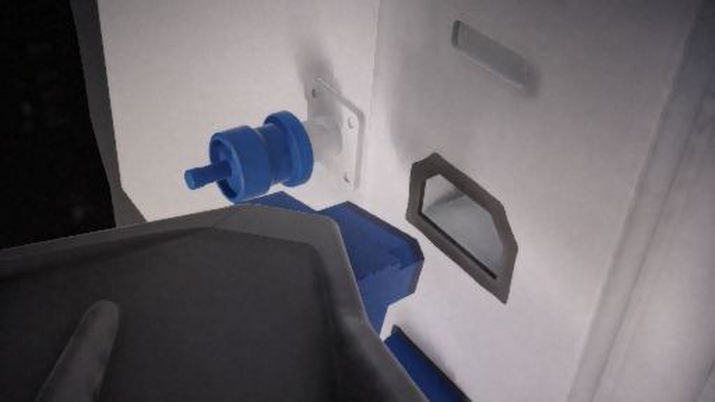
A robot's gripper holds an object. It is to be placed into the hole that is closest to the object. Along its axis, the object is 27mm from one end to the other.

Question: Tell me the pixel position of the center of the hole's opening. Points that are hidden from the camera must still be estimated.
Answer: (459, 220)
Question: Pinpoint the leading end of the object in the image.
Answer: (375, 242)
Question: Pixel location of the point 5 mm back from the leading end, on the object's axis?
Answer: (353, 251)
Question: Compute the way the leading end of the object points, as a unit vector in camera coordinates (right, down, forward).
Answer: [0.62, -0.21, 0.76]
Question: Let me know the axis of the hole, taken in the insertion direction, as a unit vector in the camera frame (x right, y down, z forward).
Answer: [0.82, -0.30, 0.49]
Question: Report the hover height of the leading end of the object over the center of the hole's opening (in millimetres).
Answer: 13.4
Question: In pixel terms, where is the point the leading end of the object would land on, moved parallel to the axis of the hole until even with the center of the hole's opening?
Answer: (446, 214)
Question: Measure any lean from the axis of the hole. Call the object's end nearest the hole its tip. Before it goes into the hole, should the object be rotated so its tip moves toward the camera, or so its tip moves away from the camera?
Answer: It should be rotated so its tip moves toward the camera.
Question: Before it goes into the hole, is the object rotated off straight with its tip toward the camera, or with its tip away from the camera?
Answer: It's rotated with its tip away from the camera.
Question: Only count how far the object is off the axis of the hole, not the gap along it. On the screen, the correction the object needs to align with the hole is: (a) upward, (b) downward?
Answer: (b) downward
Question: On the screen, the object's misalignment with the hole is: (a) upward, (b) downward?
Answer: (a) upward
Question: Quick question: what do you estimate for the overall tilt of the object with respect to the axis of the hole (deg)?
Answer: 20
